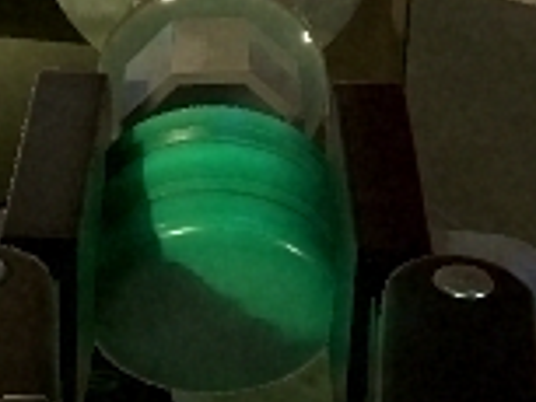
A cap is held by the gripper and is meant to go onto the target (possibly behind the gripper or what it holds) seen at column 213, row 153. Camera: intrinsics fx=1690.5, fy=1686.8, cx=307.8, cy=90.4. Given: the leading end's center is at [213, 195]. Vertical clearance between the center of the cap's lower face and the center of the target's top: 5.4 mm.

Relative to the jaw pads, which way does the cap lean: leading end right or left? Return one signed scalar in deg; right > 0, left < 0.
-1

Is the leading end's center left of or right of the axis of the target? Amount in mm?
0.0 mm

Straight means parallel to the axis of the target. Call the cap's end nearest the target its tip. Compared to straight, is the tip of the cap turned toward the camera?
Yes

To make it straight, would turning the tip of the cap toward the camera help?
No

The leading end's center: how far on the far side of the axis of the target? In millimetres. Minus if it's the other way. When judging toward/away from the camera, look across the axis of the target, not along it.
1.9

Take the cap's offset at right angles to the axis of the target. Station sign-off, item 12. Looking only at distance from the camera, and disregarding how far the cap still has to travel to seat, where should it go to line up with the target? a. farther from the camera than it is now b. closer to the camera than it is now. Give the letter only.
b

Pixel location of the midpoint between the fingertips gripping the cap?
[216, 171]

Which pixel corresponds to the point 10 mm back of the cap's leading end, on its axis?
[213, 268]

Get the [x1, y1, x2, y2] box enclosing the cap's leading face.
[88, 104, 337, 277]

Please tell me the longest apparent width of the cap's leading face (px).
250 px

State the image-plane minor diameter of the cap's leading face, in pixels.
174 px

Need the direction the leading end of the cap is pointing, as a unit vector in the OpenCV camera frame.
[-0.04, -0.67, 0.74]

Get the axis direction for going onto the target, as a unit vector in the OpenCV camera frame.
[-0.05, -0.45, 0.89]

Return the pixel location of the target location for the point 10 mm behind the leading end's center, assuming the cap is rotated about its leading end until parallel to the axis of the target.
[213, 247]

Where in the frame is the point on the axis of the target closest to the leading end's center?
[213, 178]

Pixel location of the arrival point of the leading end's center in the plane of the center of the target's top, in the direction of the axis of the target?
[213, 169]
